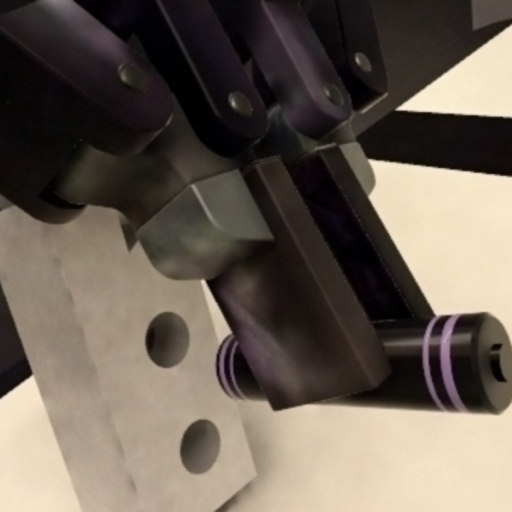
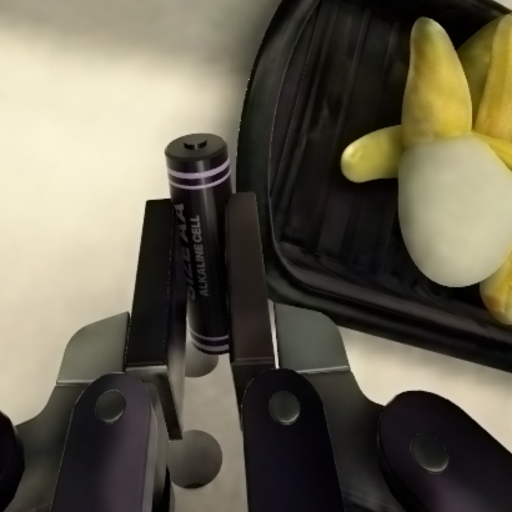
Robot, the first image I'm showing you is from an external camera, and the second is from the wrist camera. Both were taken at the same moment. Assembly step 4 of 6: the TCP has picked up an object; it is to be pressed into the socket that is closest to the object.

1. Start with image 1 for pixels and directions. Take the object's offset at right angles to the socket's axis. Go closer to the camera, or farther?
Farther.

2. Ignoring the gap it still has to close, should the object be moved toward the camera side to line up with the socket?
No

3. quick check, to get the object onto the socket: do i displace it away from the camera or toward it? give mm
away from the camera, 7.1 mm

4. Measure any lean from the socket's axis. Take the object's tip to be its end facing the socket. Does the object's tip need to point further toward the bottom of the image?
No

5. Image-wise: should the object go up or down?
Up

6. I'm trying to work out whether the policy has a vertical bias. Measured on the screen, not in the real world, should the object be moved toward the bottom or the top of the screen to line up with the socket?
Top

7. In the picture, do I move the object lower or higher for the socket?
Move it higher in the picture.
